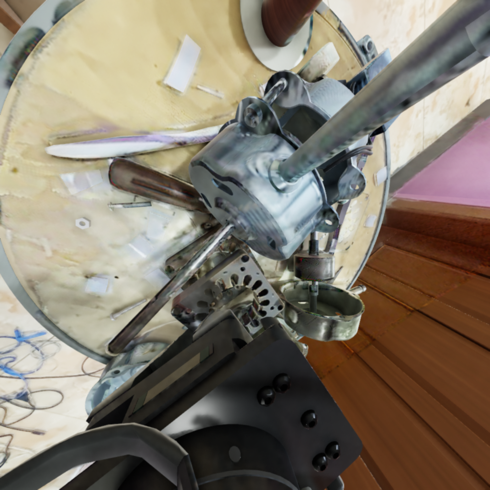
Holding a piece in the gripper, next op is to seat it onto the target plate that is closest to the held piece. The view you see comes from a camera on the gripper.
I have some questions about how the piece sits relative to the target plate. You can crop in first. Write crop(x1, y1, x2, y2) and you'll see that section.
crop(80, 180, 290, 390)
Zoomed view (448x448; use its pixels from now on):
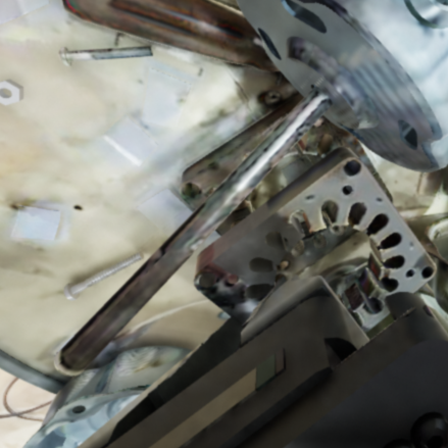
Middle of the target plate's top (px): [299, 197]
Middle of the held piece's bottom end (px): [322, 257]
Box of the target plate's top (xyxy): [171, 85, 397, 291]
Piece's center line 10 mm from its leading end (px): [328, 272]
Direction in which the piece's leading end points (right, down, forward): [-0.32, -0.29, 0.90]
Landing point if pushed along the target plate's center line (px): [310, 229]

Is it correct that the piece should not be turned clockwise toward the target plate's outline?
No

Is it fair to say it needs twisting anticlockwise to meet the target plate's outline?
No

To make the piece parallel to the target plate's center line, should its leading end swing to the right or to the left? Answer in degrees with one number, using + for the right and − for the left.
0

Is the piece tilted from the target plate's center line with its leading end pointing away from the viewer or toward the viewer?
Away

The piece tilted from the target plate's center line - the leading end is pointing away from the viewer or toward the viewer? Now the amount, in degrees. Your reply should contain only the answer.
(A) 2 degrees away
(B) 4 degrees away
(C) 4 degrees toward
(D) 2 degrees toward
B

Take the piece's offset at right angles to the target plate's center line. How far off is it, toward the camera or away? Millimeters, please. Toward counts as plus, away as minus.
-19.2 mm

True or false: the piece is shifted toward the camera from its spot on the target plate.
False
